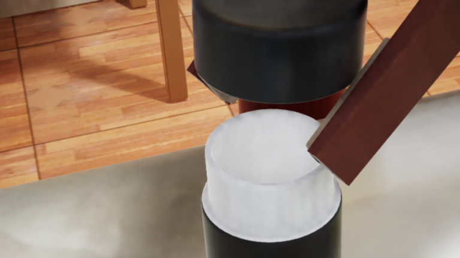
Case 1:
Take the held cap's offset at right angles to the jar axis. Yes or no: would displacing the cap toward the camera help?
No
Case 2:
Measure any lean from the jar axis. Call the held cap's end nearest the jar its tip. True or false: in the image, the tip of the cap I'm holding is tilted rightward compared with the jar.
False
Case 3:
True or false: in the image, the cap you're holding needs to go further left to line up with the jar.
True
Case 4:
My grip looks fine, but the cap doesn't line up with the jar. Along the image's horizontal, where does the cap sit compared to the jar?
To the right of it.
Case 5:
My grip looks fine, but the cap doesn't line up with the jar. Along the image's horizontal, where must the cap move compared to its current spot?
To the left of it.
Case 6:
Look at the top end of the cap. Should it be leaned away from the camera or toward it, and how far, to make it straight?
Toward the camera, 2 degrees
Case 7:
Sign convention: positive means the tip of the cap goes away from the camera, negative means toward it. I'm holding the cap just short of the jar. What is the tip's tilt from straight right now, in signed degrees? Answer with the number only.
-2
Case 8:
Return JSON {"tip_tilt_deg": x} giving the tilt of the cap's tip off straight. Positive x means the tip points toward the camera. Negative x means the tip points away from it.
{"tip_tilt_deg": 2}
